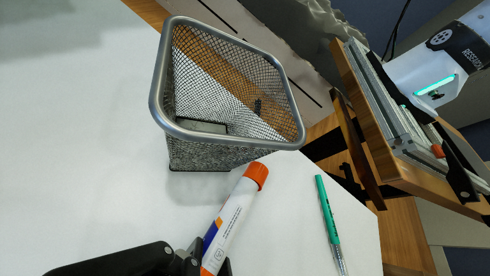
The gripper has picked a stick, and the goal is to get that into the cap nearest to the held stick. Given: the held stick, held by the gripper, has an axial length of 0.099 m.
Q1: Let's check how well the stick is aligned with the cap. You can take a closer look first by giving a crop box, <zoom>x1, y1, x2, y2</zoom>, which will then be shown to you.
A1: <zoom>160, 136, 300, 276</zoom>
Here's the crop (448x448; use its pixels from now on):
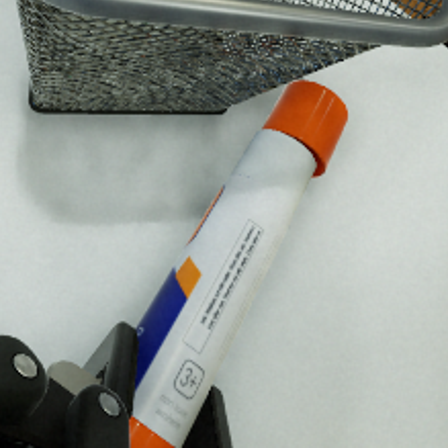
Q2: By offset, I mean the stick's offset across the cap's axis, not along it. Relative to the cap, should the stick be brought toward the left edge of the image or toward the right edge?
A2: It should be brought toward the right edge.
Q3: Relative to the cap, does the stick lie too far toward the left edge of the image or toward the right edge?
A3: It lies too far toward the left edge.
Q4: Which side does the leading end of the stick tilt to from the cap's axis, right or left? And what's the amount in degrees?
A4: 2° right
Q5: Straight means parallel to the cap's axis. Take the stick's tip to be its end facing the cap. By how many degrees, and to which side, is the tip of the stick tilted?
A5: 2° to the right
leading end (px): (284, 152)
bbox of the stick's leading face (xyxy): [254, 129, 316, 174]
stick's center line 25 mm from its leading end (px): (250, 213)
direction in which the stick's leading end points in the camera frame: [0.46, -0.62, 0.63]
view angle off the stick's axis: 64°
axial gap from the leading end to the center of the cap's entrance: 0.6 mm
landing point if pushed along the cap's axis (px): (285, 151)
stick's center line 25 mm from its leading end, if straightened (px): (252, 214)
